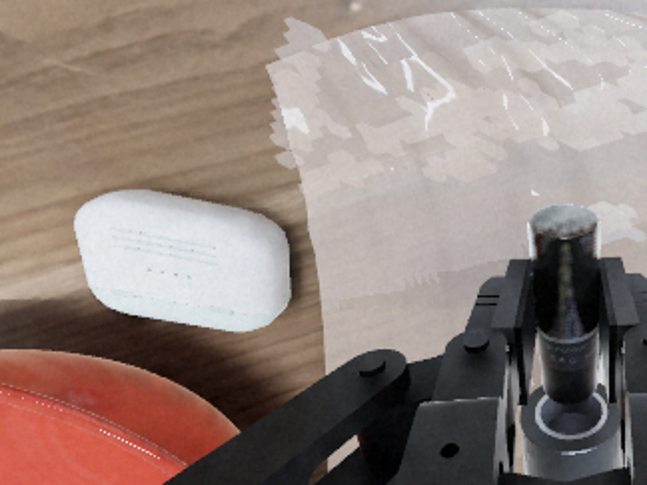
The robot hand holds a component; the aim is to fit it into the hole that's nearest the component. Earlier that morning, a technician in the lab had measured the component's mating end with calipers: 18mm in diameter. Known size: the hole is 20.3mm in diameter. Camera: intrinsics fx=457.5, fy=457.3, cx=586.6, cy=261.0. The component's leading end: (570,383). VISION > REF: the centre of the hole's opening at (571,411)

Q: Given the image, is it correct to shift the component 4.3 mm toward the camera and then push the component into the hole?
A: No. Swing the component's back end 9° away from the camera, pivoting on its leading end. Then make that move, and slide it straight in.
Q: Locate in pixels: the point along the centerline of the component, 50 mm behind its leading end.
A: (565,257)
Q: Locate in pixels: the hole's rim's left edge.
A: (540,412)
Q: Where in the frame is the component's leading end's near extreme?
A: (570,406)
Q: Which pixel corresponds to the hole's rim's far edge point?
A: (570,389)
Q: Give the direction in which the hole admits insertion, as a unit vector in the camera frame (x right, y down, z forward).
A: [0.01, 0.90, 0.43]
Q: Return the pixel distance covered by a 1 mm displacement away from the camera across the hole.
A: 2.2
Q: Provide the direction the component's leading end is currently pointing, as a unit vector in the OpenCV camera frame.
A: [0.00, 0.82, 0.57]
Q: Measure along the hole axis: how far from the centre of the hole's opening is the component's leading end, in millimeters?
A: 7.6 mm
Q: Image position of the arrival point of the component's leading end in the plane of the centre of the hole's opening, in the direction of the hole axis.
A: (570,401)
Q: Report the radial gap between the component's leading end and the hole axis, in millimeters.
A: 4.3 mm
